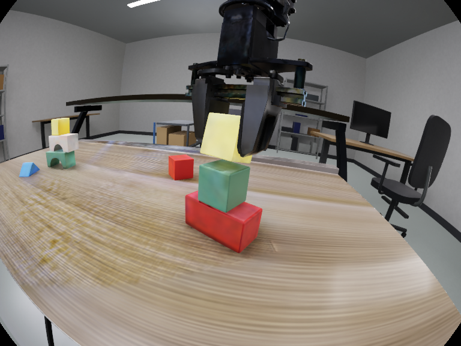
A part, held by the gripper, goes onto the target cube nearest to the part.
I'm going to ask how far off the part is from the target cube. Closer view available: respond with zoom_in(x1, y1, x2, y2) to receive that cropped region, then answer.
zoom_in(150, 100, 260, 210)
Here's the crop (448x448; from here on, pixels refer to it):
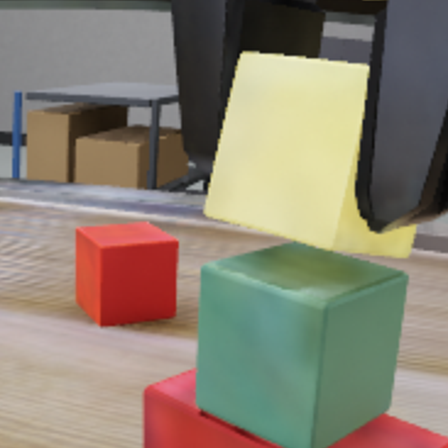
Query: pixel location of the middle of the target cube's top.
(307, 266)
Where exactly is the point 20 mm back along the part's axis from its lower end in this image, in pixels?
(333, 132)
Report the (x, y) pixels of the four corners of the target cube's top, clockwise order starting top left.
(197, 262), (294, 238), (412, 271), (325, 303)
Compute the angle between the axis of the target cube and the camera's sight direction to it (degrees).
74
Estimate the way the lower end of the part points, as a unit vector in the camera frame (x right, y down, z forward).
[-0.22, 0.96, 0.14]
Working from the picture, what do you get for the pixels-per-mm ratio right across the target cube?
5.3
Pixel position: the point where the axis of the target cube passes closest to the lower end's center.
(310, 236)
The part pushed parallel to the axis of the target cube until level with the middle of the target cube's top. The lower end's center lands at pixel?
(306, 267)
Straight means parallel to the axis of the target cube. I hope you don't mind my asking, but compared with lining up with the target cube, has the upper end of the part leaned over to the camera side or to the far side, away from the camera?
Far side
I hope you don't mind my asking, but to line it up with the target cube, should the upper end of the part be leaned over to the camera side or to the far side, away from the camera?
Camera side
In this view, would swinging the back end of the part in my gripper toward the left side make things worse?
No
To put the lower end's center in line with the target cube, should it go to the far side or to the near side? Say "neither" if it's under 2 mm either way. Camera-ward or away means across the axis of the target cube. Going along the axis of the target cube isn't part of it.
neither
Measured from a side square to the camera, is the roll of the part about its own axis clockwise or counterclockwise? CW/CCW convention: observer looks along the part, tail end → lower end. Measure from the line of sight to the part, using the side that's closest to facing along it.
clockwise
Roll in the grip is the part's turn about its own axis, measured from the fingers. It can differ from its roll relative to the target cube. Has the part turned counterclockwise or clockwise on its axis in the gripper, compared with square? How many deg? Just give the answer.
0°
